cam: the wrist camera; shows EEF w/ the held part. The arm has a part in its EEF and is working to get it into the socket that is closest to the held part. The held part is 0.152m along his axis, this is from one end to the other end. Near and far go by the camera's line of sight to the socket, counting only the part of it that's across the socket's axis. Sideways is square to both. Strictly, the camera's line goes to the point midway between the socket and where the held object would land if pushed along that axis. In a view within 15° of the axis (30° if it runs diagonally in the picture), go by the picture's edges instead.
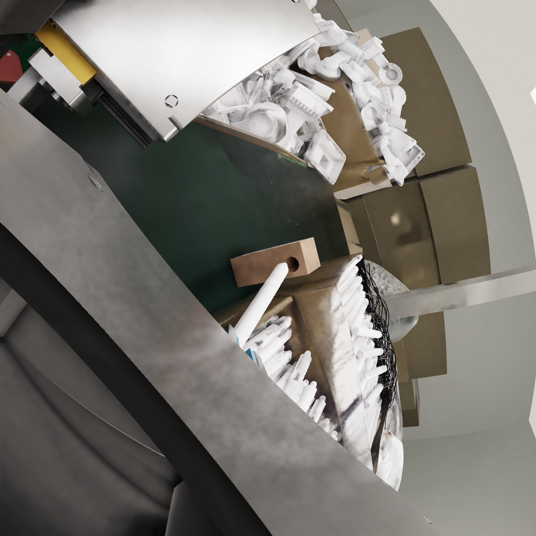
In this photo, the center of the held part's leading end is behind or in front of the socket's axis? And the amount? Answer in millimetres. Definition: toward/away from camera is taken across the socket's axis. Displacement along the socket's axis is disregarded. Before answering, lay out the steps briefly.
Leading end at (284, 265), socket at (291, 264)
Gap along the axis ≈ 24.4 mm
Pushed straight in, it lands at (294, 260)
Its miss has a component of 4.9 px toward the viewer
Scale that way ≈ 0.92 px/mm
Offset = 4.9 / 0.92 = 5.3 mm
Final answer: 5.3 mm in front

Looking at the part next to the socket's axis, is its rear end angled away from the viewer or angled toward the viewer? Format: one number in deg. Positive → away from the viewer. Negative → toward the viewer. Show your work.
Leading end at (284, 265)
50 mm back along its center line: (266, 293)
If it were straight, that would be at (256, 278)
The difference has a component of 1.0 px toward the viewer
At about 1.12 px/mm, that's 1.0 / 1.12 = 0.9 mm
Its rear end leans asin(0.9 / 50) = 1° that way, so its leading end points away from the viewer
Final answer: -1

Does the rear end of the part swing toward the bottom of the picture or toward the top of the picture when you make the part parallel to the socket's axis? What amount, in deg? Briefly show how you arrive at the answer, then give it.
Leading end at (284, 265)
50 mm back along its center line: (266, 293)
If it were straight, that would be at (256, 278)
The difference has a component of 17.5 px toward the bottom of the picture
At about 1.34 px/mm, that's 17.5 / 1.34 = 13.1 mm
Its rear end leans asin(13.1 / 50) = 15° that way, so its leading end points toward the top of the picture
Final answer: 15 deg up
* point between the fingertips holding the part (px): (229, 354)
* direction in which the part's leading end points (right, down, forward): [0.32, -0.43, 0.85]
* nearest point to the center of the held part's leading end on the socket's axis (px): (281, 269)
